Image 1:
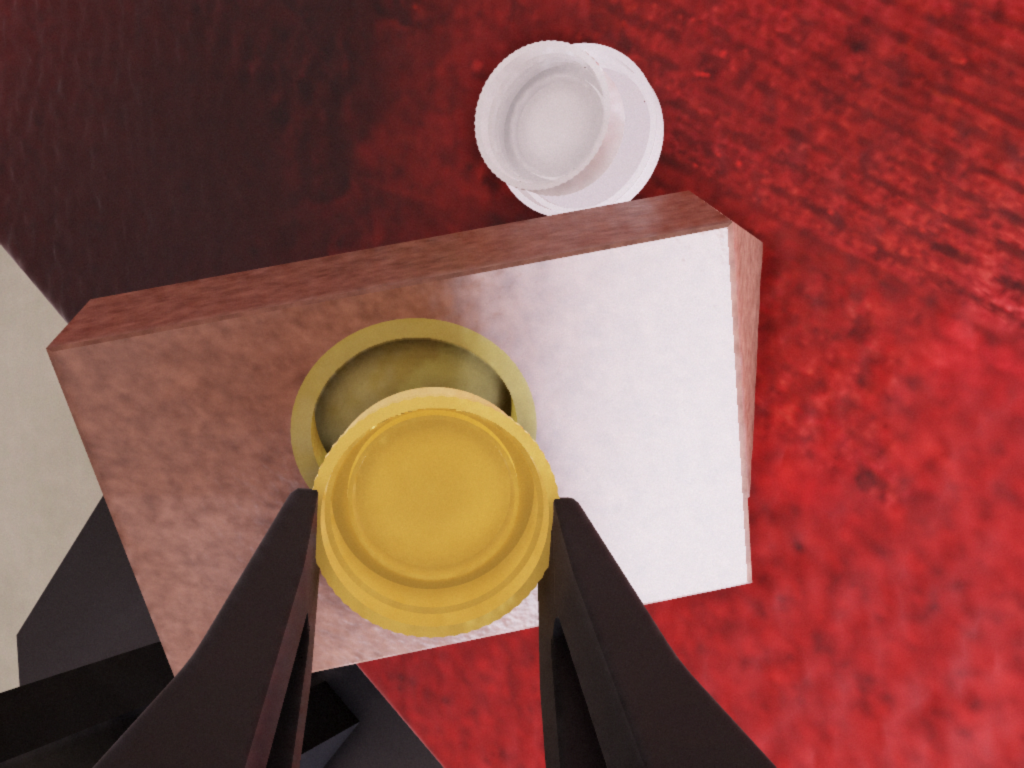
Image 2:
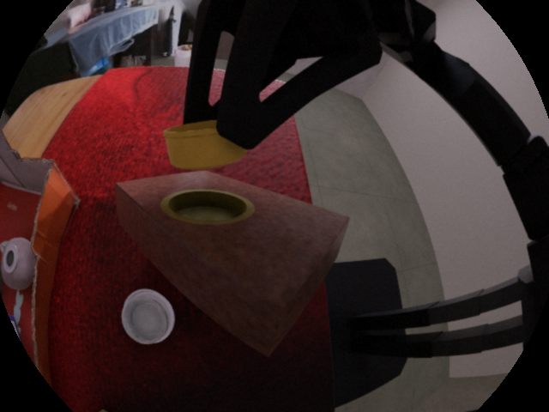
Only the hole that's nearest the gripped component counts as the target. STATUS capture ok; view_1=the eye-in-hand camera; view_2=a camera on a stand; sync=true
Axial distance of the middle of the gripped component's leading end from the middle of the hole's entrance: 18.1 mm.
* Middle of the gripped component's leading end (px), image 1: x=433, y=490
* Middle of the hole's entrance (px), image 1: x=415, y=433
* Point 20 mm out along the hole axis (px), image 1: x=419, y=498
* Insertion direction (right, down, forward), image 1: [-0.12, -0.40, 0.91]
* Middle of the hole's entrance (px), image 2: x=207, y=203
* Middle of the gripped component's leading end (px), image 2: x=208, y=157
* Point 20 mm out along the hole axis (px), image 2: x=211, y=153
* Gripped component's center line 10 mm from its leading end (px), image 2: x=205, y=132
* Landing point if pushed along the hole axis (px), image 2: x=205, y=201
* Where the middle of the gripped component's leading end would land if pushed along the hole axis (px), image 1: x=428, y=432
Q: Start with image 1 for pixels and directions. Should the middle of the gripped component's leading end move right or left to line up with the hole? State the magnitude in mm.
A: 2.0 mm left
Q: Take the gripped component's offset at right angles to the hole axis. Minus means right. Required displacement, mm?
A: 2.0 mm
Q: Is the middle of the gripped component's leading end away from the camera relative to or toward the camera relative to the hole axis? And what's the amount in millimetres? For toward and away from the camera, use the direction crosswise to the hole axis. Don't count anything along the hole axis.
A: 0.0 mm
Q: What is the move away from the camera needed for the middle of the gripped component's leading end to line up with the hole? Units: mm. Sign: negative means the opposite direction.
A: 0.0
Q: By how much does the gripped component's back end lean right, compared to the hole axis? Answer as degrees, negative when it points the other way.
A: 0
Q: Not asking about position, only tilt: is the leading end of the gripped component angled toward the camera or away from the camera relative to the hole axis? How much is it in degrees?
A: 14° away
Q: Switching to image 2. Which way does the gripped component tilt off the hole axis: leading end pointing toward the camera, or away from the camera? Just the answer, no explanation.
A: Away
